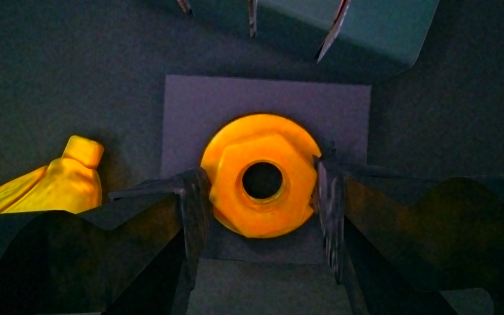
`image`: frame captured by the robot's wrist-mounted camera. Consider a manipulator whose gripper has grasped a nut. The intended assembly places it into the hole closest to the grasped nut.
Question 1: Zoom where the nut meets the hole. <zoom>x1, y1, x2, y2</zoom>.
<zoom>130, 70, 340, 280</zoom>
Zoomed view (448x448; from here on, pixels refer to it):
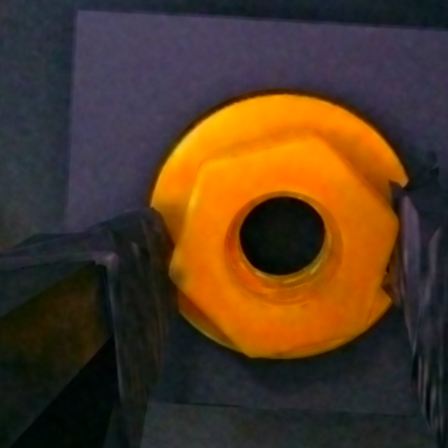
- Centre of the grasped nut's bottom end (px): [282, 228]
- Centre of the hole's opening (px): [280, 223]
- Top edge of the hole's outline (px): [280, 88]
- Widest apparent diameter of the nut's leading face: 267 px
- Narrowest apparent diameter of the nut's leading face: 260 px
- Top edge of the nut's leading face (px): [282, 93]
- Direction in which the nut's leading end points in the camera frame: [0.01, -0.15, 0.99]
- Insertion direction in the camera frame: [0.01, -0.03, 1.00]
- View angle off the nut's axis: 12°
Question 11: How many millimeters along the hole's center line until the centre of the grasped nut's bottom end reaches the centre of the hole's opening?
Hard to tell from nearly end-on: probably 2 to 15 mm. A side view would settle it.
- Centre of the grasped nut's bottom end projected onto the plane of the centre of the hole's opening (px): [281, 224]
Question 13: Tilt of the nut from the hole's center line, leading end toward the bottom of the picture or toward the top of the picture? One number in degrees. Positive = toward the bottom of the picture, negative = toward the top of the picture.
-7
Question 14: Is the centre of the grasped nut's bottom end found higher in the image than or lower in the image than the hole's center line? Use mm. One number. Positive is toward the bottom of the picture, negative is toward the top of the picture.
0.2
